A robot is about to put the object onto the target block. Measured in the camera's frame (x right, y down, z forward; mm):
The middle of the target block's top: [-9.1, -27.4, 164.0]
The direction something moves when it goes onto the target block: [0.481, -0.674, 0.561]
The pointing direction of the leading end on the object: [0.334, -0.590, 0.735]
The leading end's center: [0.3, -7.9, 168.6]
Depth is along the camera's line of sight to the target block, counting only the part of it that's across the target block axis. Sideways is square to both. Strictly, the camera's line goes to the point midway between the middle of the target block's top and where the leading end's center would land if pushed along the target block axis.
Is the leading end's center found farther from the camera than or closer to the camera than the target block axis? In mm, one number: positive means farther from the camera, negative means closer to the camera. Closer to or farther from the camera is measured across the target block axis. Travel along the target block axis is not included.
+7.5

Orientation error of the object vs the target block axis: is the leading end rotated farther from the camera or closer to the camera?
farther

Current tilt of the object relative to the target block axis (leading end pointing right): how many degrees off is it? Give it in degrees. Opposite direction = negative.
-3

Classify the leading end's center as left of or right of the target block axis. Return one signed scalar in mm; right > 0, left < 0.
+19.9
